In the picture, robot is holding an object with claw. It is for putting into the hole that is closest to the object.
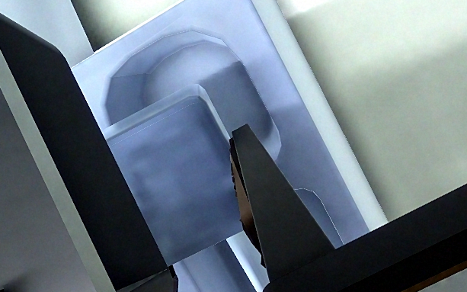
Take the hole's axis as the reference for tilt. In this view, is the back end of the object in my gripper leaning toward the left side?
No

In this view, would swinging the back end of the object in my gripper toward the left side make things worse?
No

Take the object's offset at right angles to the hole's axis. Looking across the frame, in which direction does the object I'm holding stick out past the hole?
To the left.

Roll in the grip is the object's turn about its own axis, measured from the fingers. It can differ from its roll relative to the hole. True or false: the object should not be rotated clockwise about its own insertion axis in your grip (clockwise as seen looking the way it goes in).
True

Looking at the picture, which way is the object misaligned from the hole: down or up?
Down
